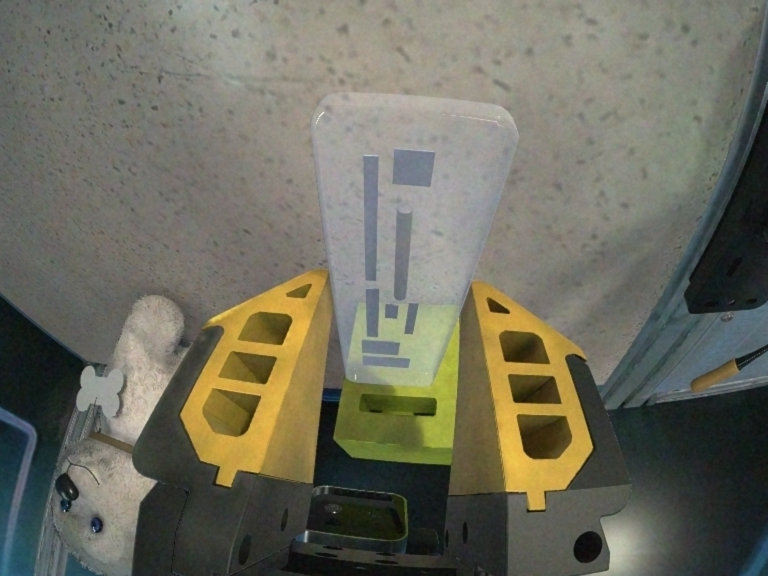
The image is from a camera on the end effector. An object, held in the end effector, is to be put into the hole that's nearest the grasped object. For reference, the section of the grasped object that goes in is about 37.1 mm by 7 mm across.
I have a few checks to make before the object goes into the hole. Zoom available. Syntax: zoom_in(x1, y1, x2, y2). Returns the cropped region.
zoom_in(130, 110, 480, 460)
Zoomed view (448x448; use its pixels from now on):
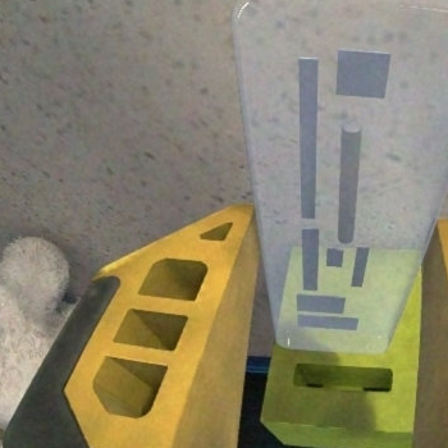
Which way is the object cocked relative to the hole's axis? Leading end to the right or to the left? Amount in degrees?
left, 7.6°
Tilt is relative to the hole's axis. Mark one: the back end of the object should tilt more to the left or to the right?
left
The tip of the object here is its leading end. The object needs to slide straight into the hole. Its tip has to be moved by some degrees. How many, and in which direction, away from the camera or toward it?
3.7 degrees, toward the camera.
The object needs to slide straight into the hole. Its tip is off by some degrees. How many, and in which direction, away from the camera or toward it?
3.7 degrees, away from the camera.
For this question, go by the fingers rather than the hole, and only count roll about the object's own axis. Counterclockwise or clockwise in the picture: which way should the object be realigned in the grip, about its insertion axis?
clockwise
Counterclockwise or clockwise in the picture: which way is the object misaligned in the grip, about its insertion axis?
counterclockwise
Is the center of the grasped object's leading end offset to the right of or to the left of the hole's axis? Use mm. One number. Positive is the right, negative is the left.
-0.3
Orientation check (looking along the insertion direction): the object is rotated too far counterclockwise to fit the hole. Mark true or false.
True
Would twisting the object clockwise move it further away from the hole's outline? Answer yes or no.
No
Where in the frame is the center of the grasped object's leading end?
(332, 343)
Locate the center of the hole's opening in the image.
(342, 377)
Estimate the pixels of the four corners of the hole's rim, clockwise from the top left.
(295, 362), (393, 368), (391, 392), (292, 385)
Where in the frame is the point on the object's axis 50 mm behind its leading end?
(339, 270)
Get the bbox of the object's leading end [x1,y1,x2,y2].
[281, 330, 382, 356]
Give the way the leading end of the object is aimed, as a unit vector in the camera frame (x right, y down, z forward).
[-0.02, 0.57, 0.82]
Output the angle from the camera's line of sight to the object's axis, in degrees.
21.2°
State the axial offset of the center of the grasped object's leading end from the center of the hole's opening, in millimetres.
36.7 mm
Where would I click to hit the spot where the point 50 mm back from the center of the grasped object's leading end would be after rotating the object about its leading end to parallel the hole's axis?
(310, 266)
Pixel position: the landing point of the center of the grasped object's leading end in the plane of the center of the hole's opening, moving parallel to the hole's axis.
(342, 378)
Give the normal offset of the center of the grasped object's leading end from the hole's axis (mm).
0.4 mm
